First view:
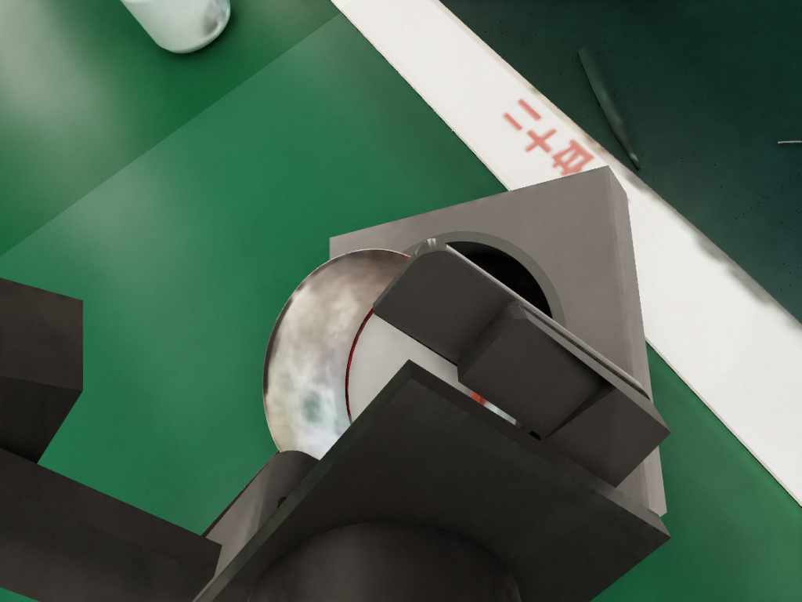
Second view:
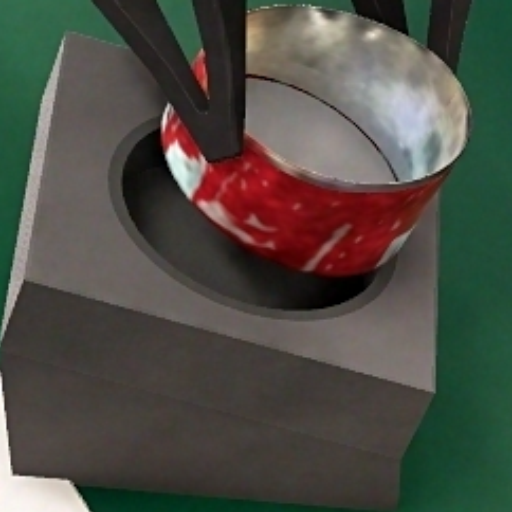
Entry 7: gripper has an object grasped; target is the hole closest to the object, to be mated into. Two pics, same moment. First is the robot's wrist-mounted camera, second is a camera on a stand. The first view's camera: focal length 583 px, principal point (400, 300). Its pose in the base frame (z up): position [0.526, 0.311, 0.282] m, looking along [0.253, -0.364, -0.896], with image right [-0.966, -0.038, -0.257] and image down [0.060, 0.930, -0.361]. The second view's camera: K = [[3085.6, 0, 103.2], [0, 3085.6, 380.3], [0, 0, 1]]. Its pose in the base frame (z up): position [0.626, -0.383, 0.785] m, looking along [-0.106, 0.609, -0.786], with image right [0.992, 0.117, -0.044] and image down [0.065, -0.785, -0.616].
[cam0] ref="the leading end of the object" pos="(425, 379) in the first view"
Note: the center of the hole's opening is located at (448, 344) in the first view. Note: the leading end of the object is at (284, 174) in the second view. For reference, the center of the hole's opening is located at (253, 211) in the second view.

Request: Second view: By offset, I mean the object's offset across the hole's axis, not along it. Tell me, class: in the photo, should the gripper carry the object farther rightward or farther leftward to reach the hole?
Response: It should carry it farther leftward.
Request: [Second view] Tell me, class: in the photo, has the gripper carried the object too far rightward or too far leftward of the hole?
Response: It has carried it too far rightward.
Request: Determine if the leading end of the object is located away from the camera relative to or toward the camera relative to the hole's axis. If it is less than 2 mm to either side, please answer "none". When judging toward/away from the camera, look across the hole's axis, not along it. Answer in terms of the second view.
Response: Away
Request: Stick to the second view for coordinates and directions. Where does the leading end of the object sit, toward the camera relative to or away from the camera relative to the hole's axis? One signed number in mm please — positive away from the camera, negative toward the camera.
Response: 15
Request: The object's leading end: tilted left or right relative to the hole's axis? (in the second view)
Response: Left
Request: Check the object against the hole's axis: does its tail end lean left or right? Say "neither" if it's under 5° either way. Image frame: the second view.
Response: Right
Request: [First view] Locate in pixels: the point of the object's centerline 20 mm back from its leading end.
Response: (391, 374)
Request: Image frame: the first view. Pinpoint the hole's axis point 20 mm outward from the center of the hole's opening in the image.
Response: (422, 337)
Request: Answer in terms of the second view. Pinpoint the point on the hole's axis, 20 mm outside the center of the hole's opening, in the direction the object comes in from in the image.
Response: (274, 165)
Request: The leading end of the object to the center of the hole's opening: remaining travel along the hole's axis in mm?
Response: 7 mm
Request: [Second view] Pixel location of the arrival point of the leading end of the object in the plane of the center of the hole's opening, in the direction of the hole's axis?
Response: (277, 189)
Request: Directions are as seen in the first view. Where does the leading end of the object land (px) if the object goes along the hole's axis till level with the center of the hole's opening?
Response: (434, 380)
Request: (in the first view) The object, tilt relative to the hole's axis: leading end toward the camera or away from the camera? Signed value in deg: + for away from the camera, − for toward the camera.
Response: -7
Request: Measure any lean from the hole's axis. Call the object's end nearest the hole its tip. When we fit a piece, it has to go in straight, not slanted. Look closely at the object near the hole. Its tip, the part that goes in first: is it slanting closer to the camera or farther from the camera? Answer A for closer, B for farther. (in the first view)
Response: A
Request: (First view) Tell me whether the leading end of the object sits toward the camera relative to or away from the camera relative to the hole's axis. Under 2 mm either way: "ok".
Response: Away
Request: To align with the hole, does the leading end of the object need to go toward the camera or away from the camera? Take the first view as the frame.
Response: Toward
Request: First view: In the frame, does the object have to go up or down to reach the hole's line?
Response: It has to go up in the frame.
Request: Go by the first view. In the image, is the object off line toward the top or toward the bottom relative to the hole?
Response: Toward the bottom
